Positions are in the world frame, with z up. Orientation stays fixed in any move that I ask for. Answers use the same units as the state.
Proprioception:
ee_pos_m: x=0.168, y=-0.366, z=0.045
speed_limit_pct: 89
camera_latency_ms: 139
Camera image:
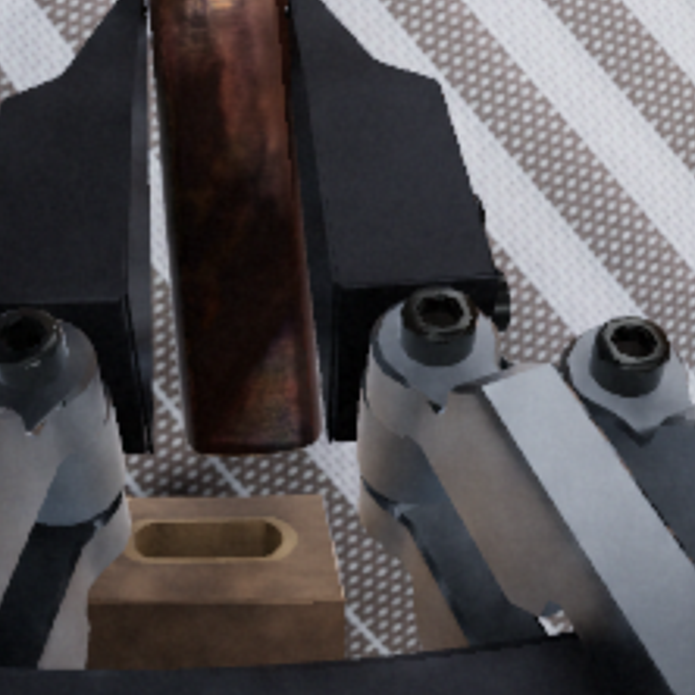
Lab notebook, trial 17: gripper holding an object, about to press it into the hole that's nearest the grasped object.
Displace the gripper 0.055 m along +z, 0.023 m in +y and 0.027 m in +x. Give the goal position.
x=0.195, y=-0.343, z=0.100
